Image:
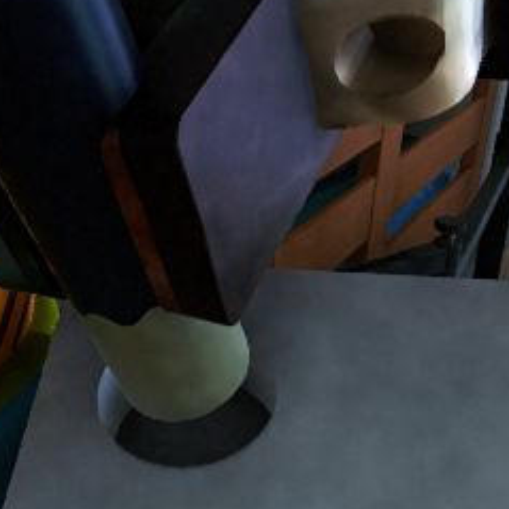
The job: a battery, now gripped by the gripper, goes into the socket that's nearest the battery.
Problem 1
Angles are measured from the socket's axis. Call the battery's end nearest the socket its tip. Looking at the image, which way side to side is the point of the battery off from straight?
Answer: Right
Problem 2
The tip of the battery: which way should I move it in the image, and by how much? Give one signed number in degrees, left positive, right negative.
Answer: 10.5°
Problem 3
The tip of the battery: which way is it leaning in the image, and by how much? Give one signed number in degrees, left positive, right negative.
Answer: -10.5°
